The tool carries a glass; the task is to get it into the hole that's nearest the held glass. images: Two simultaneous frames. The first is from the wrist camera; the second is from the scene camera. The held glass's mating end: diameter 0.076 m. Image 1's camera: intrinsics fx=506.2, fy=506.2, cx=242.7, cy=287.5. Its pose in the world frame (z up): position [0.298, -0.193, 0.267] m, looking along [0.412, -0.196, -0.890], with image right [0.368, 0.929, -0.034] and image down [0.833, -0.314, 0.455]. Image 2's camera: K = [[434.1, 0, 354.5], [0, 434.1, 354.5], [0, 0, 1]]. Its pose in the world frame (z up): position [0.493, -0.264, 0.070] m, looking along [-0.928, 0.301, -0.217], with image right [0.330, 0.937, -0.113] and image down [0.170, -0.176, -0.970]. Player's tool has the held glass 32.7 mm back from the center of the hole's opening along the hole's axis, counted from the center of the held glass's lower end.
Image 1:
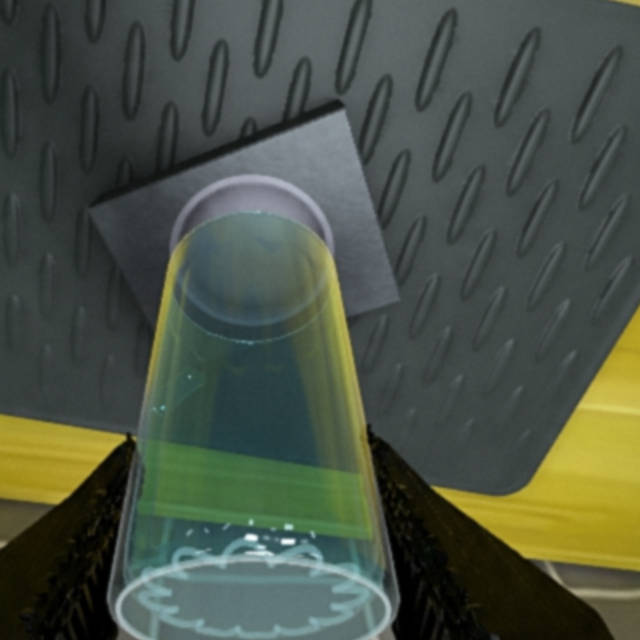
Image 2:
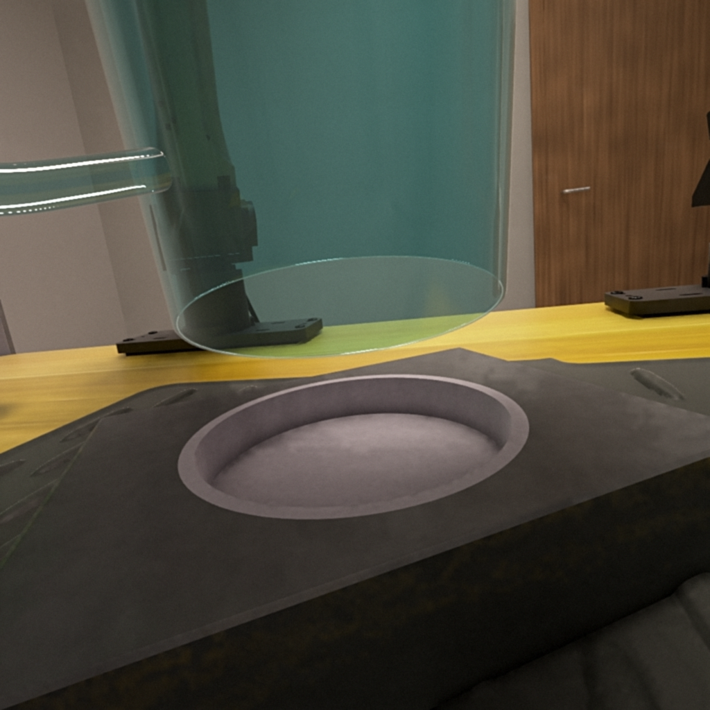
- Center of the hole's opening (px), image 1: [251, 255]
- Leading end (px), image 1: [251, 283]
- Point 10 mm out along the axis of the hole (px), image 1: [251, 263]
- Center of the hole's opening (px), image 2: [352, 421]
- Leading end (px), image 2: [339, 292]
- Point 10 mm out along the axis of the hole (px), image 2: [347, 383]
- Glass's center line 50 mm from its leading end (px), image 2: [310, 41]
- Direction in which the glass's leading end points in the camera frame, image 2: [0.09, 0.91, 0.41]
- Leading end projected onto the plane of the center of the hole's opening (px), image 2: [354, 419]
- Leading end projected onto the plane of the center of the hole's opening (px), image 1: [252, 254]
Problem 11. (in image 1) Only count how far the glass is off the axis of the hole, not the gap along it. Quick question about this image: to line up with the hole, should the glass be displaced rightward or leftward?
It should be displaced leftward.
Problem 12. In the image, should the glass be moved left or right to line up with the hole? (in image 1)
Left
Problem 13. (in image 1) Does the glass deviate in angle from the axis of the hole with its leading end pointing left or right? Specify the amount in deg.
Left, 1.7°
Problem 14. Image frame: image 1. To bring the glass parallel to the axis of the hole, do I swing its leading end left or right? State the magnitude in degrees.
Right, 1.7°
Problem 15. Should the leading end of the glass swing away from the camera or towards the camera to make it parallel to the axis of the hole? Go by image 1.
Away
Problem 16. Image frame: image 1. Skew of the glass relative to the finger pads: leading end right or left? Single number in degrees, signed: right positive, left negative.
0.5
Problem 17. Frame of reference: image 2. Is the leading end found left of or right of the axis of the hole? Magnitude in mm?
Right, 1 mm
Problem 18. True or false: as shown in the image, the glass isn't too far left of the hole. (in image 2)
True
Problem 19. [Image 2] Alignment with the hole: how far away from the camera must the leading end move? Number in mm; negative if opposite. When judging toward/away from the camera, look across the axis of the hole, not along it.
-1
